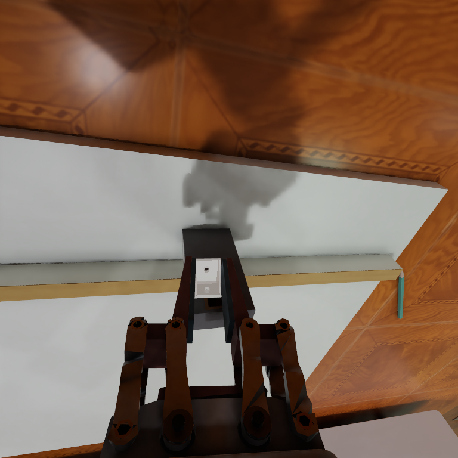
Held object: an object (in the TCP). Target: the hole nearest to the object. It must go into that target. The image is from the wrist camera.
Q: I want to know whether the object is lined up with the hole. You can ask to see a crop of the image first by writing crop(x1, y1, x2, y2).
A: crop(160, 250, 260, 350)
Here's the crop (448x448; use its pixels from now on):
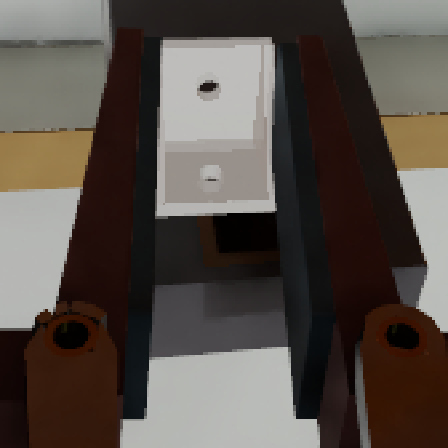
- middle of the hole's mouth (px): (273, 200)
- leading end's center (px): (208, 176)
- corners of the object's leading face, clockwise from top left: (143, 144), (259, 140), (277, 211), (152, 217)
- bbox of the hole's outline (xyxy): [203, 152, 347, 253]
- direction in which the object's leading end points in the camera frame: [-0.11, 0.90, 0.42]
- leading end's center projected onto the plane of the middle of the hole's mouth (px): (205, 206)

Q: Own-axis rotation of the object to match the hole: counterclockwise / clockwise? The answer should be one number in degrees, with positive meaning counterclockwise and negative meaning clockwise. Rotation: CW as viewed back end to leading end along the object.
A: 1

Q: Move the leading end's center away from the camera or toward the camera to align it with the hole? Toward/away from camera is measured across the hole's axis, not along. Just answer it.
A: away

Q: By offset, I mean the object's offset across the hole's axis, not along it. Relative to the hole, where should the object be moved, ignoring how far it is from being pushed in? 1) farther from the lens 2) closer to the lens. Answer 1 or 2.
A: 1

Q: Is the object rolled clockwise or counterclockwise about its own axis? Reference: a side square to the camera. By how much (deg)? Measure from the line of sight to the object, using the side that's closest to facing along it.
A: counterclockwise, 10°

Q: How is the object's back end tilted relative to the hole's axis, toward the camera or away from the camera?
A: away

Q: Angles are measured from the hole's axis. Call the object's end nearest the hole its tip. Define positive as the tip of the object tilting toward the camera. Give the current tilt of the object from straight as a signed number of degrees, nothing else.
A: 11
